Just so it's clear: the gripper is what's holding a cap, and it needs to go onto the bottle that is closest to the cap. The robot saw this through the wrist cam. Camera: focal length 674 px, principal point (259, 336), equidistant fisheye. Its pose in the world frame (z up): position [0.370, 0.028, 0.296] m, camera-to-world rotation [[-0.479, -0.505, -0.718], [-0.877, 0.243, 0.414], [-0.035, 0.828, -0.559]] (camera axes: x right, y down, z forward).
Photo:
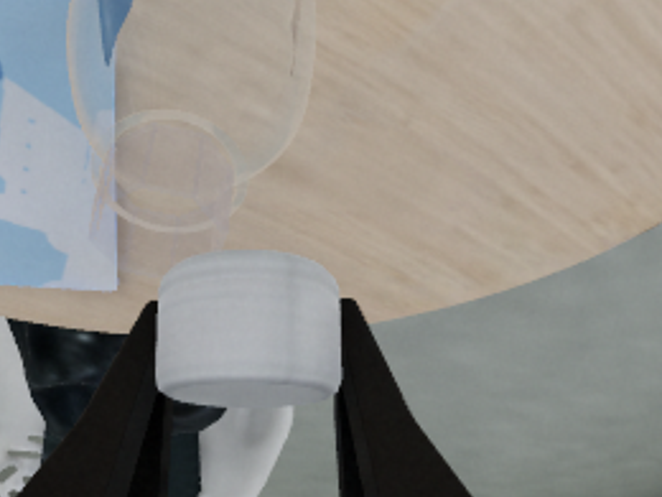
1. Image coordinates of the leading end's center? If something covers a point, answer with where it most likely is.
(249, 277)
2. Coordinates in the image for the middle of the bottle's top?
(156, 235)
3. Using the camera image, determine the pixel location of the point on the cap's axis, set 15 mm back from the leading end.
(248, 358)
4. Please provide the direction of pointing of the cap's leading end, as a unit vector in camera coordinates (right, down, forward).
[0.01, -0.97, 0.24]
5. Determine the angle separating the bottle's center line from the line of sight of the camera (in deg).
48.4
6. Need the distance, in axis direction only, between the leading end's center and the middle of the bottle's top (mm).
7.2
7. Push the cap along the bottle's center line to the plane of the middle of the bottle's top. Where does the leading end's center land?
(251, 248)
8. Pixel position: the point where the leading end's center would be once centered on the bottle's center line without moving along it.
(151, 264)
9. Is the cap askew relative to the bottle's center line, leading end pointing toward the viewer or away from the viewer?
Toward
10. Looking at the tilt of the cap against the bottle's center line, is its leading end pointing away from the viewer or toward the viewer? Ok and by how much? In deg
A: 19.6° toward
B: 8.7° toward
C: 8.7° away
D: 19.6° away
A
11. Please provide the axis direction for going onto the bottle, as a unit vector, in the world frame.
[0.00, 0.00, -1.00]
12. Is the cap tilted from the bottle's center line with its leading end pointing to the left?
Yes
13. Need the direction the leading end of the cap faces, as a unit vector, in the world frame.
[0.31, -0.14, -0.94]
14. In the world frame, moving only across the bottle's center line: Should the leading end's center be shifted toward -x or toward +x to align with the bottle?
+x
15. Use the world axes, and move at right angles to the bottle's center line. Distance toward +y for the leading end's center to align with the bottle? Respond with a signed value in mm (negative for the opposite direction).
14.0
